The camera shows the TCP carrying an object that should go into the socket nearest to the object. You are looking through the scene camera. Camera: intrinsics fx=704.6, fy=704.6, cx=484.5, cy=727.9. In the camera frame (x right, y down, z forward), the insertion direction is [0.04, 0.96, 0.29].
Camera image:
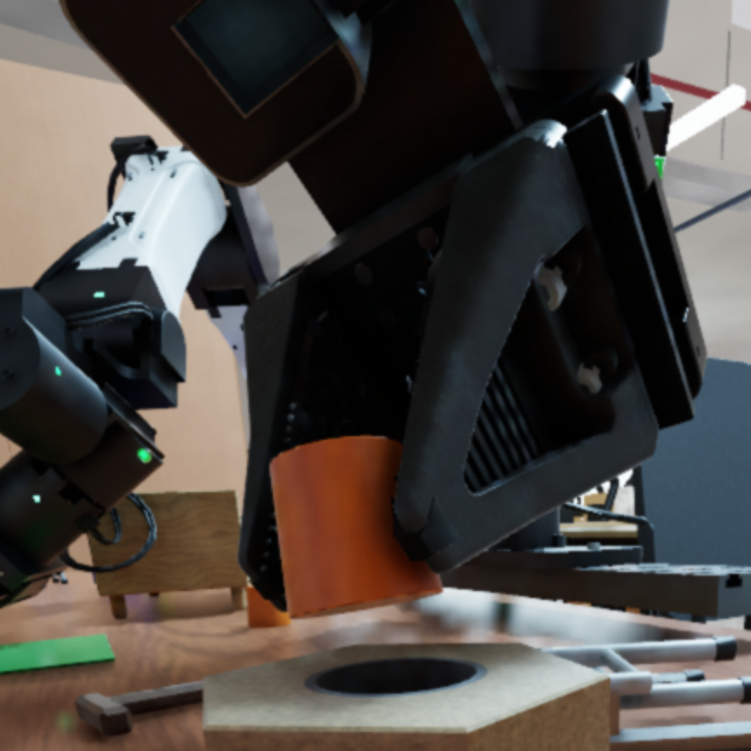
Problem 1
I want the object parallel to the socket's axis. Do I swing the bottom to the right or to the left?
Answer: Left
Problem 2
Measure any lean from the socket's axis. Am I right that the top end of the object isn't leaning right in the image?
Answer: Yes
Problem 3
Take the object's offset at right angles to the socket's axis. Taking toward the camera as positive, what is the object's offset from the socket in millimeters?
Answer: -3.7 mm
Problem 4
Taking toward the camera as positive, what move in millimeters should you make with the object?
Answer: 3.7 mm
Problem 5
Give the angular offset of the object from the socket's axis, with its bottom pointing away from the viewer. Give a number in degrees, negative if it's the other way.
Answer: -9
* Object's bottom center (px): (367, 605)
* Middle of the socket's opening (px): (396, 674)
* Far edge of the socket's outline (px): (394, 660)
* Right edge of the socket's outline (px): (475, 669)
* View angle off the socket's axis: 78 degrees
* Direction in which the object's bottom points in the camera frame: [0.18, 0.97, 0.15]
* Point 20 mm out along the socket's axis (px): (388, 569)
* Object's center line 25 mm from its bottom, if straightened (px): (355, 468)
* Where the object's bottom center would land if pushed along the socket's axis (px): (373, 672)
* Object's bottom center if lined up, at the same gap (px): (391, 606)
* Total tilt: 11 degrees
